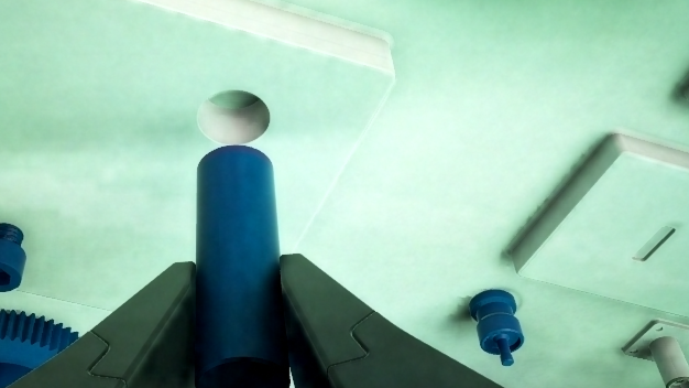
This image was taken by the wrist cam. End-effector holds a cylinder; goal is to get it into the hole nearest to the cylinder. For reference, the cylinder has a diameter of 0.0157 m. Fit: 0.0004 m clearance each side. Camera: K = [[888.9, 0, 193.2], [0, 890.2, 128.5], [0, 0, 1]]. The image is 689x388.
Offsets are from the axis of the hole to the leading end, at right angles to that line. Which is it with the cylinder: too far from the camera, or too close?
Too close to the camera, 9.4 mm.
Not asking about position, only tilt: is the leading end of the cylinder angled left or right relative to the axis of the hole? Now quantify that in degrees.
left, 1°
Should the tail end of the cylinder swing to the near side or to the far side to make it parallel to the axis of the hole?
near side
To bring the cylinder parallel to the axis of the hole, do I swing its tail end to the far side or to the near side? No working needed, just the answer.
near side
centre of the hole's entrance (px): [233, 118]
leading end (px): [235, 170]
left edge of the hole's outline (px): [197, 118]
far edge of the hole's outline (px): [233, 145]
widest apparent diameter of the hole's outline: 72 px
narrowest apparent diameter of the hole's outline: 55 px
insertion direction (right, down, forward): [0.03, -0.66, 0.75]
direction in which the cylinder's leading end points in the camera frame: [0.01, -0.68, 0.73]
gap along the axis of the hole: 27.4 mm
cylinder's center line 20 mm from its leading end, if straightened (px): [235, 245]
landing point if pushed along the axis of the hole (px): [234, 87]
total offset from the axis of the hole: 9.5 mm
